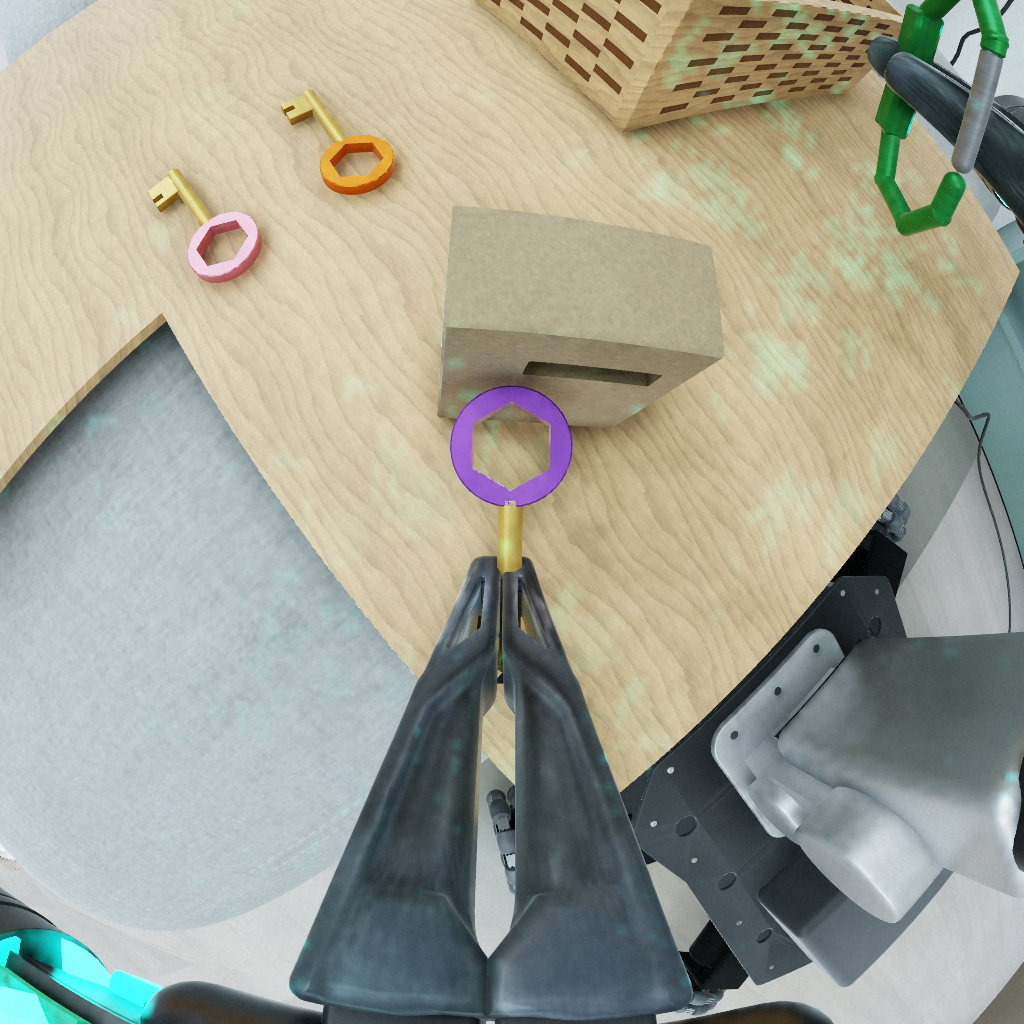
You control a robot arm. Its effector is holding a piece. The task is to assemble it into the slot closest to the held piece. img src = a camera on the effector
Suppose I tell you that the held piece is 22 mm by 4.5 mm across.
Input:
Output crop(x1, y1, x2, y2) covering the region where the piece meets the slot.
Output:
crop(300, 220, 840, 760)
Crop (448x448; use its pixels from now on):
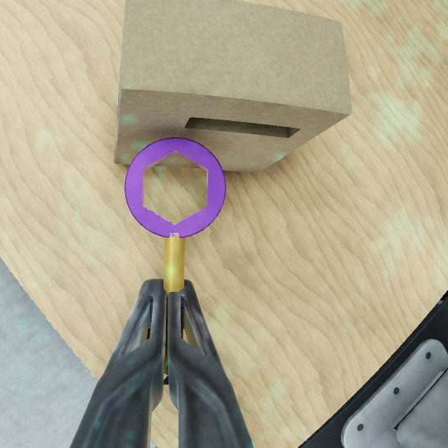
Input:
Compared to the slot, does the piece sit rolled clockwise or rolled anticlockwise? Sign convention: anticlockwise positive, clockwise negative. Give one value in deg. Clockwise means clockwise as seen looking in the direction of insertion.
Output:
9.9
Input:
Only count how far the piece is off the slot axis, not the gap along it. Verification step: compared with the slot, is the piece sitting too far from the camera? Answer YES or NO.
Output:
YES
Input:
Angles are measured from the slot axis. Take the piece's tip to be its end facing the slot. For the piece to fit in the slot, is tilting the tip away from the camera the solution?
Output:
Yes
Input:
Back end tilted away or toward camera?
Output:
away
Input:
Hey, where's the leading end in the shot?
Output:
(176,139)
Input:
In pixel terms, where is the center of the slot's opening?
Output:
(242,127)
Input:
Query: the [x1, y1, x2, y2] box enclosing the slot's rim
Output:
[183, 116, 301, 138]
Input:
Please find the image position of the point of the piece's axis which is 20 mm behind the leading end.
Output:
(174,229)
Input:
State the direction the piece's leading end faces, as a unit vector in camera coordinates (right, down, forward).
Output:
[0.02, -1.00, -0.05]
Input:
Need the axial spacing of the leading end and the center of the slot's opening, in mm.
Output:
1.9
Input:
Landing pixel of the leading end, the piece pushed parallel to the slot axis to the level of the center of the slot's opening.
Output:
(176,130)
